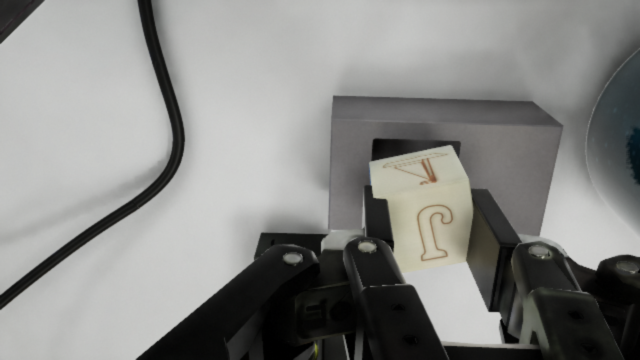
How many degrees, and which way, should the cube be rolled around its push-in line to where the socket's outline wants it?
15° clockwise.

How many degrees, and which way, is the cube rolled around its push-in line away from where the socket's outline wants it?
15° counterclockwise.

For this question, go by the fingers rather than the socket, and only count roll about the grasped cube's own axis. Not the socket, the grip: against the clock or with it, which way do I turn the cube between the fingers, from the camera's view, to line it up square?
with
